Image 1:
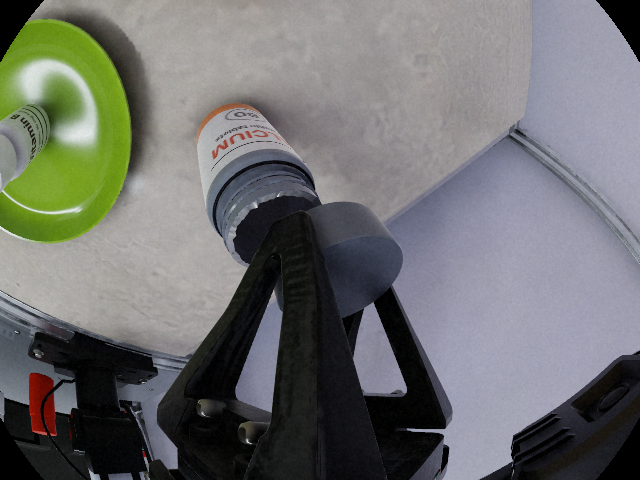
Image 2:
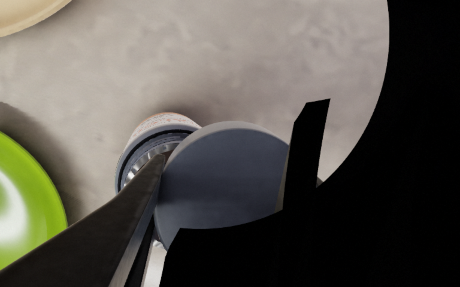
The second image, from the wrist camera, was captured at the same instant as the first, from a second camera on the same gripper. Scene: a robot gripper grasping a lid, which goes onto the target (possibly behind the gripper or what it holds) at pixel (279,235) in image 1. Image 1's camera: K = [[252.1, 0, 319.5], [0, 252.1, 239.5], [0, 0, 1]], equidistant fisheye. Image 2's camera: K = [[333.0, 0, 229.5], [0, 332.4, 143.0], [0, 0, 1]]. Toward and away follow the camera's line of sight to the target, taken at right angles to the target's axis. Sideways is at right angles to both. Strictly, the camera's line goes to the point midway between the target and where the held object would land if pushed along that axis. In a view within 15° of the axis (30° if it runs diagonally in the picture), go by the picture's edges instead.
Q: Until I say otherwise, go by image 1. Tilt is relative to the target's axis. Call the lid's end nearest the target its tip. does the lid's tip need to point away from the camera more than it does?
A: no
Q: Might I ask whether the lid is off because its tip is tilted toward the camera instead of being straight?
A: No
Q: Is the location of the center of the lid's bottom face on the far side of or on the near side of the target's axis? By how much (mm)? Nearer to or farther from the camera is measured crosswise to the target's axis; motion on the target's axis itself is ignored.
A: 12.1 mm to the far side
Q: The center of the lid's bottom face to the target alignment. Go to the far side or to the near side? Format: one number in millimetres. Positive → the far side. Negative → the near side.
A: -12.1
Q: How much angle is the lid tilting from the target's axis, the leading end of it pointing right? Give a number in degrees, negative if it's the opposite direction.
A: 5
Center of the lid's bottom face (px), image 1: (327, 252)
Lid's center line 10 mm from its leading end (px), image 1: (336, 271)
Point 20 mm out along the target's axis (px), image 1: (299, 274)
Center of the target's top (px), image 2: (180, 198)
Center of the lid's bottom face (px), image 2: (232, 191)
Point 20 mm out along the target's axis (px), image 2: (185, 218)
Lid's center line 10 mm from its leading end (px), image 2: (235, 201)
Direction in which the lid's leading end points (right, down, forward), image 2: [-0.09, -0.17, 0.98]
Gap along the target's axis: 10.4 mm
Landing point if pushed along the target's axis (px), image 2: (226, 183)
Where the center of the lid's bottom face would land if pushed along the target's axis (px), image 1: (316, 235)
